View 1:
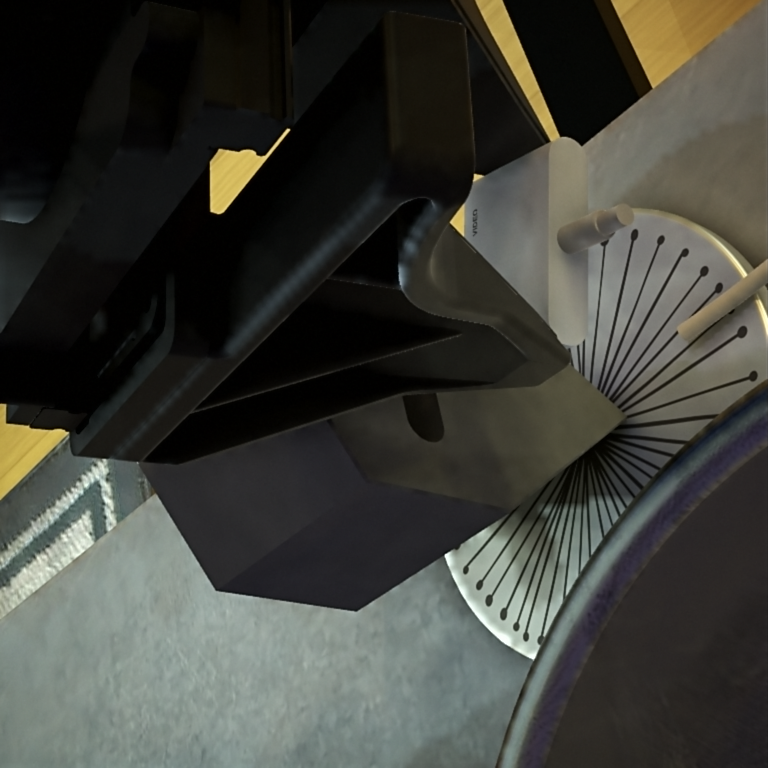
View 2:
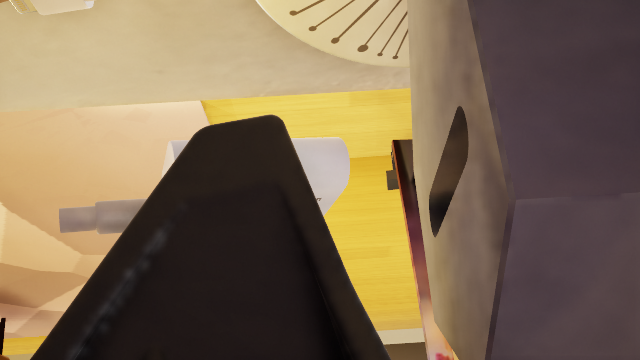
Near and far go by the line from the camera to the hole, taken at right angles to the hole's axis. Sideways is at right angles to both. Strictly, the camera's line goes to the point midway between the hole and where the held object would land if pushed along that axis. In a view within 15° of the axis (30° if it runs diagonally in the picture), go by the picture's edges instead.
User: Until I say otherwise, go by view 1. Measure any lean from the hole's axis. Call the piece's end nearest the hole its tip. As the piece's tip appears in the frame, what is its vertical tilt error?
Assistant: Tip tilted up
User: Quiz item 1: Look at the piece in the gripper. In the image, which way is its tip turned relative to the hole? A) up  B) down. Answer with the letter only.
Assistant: A
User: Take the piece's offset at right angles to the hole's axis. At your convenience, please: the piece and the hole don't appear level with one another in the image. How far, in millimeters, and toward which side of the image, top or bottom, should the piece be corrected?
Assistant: Toward the bottom, 3 mm
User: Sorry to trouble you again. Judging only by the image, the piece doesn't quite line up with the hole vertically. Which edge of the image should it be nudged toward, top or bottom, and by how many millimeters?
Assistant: Bottom, 3 mm
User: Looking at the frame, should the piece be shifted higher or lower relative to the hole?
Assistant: Lower
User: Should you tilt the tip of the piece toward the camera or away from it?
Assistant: toward
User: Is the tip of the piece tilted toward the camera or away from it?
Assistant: away
